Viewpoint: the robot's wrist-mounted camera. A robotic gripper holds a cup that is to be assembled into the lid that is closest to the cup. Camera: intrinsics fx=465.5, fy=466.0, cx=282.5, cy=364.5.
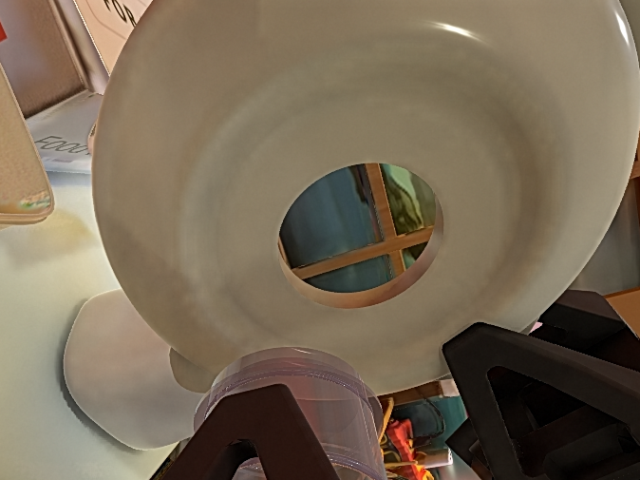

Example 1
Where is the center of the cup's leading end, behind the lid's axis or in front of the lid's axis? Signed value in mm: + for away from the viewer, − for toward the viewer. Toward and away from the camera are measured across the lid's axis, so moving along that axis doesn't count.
+20
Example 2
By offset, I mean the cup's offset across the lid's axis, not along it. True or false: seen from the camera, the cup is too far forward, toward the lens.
False
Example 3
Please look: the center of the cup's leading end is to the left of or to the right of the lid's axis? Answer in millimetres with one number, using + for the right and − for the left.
-25
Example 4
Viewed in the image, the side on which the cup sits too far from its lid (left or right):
Left
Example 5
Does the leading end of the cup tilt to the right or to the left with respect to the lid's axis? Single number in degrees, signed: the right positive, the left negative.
+1.6
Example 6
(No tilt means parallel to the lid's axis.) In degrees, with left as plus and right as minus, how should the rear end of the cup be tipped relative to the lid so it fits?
-1.6°
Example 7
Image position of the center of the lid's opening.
[363, 258]
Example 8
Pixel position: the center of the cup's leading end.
[287, 402]
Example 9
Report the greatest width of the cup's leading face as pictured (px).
157 px
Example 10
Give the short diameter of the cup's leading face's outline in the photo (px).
99 px
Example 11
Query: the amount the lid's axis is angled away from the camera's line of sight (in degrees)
36.4°
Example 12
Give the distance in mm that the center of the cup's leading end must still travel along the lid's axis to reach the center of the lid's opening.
28 mm
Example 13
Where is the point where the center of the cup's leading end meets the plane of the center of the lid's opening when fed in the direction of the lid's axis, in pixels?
[282, 328]
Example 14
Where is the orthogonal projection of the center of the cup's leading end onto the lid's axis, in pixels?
[384, 331]
